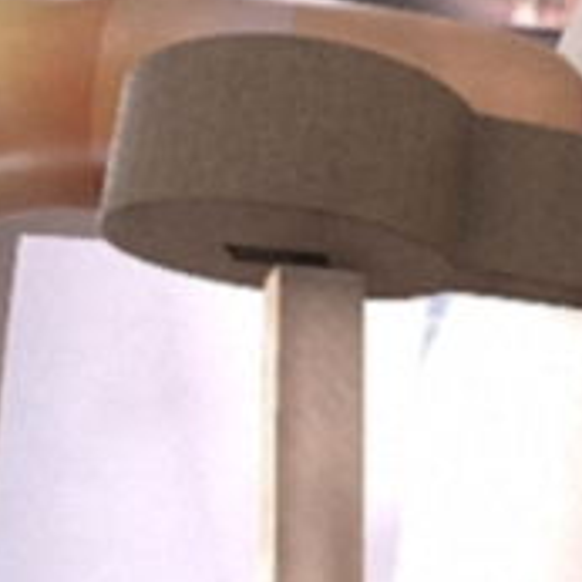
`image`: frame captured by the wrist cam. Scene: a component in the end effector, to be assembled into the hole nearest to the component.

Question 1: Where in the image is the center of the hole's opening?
(279, 257)

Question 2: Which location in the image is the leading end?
(313, 277)

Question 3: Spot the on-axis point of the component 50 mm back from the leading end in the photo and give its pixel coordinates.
(312, 502)

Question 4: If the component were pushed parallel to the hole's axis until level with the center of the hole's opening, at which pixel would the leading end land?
(315, 264)

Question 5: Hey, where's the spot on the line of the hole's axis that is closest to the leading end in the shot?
(277, 270)

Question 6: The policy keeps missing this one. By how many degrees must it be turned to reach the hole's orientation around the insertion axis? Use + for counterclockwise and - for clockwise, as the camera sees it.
21°

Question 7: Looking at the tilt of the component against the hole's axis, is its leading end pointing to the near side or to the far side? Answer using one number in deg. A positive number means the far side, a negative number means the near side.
9

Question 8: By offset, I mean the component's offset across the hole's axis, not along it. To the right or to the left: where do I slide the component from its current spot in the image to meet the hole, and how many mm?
To the left, 8 mm

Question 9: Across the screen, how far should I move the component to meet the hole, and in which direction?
8 mm to the left

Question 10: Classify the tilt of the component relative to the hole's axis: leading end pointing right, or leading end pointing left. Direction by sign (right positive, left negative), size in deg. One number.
-7

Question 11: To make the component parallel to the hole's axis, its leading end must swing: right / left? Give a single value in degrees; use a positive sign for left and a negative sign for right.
-7

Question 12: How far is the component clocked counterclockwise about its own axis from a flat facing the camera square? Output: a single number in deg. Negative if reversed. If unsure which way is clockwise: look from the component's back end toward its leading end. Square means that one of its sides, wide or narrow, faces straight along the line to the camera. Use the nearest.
-16

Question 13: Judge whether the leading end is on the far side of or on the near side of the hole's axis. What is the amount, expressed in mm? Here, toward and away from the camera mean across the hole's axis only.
Hard to tell from this view: probably between 1 mm to the near side and 12 mm to the far side. A closer look or another angle would help.
